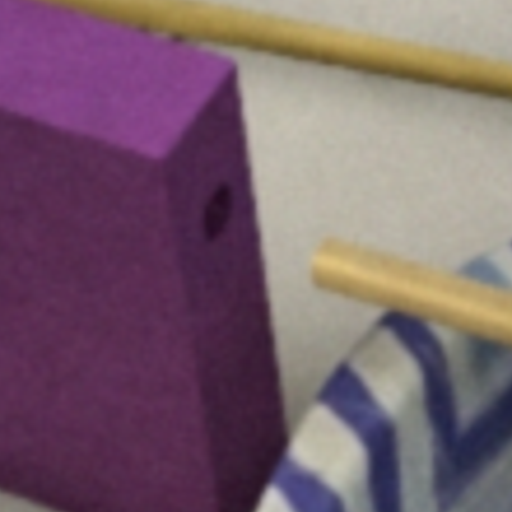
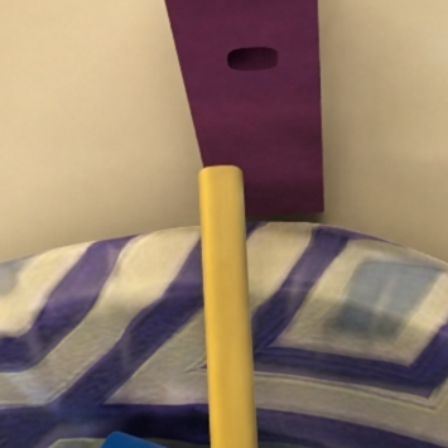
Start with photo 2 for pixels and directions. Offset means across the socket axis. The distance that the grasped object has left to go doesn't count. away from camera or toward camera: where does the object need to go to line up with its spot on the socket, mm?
away from camera, 2 mm
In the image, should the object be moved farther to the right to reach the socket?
Yes
